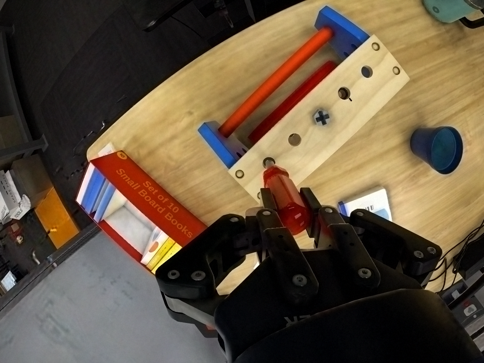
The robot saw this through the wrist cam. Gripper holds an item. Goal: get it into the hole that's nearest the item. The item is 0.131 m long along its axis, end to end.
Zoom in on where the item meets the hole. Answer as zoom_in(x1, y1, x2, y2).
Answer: zoom_in(220, 110, 320, 210)
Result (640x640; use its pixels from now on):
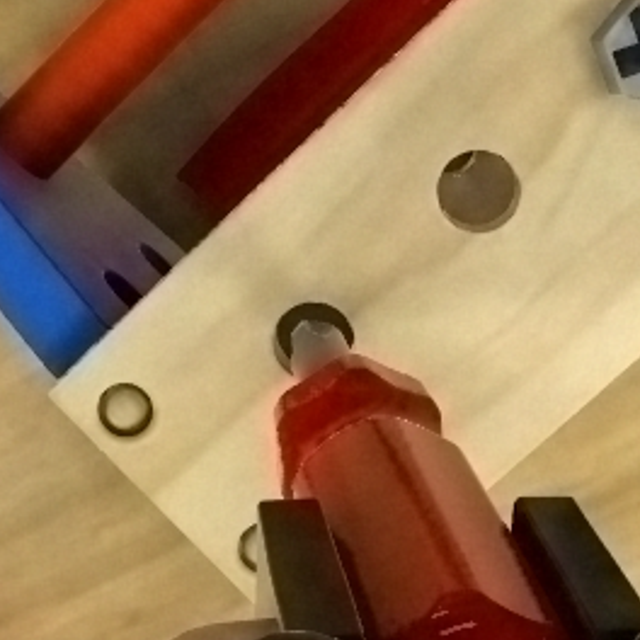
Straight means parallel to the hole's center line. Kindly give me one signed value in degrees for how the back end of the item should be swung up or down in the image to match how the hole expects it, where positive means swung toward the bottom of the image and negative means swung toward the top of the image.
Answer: -4°
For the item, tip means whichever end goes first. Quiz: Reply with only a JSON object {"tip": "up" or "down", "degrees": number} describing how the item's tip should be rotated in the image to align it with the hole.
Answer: {"tip": "down", "degrees": 4}
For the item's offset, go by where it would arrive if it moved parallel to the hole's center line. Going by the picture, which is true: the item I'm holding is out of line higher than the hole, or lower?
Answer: higher
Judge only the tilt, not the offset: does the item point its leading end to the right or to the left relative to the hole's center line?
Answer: left
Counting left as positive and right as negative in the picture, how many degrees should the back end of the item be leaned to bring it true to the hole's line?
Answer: 10°
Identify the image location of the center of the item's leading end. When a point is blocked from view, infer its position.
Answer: (308, 330)
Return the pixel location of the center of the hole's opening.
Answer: (313, 342)
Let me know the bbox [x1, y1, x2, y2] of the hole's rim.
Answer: [273, 302, 354, 381]
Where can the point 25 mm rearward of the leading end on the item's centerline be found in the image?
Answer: (327, 374)
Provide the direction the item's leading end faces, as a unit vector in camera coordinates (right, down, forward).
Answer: [-0.02, -0.37, 0.93]
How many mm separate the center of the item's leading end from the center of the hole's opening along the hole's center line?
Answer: Can't tell exactly from nearly end-on: roughly 0 to 14 mm. A look from the side would settle it.
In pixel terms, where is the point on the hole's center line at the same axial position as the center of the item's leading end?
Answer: (313, 345)
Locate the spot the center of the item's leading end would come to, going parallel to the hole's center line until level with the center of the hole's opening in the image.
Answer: (308, 327)
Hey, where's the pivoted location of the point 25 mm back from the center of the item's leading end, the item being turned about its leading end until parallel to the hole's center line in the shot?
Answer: (301, 363)
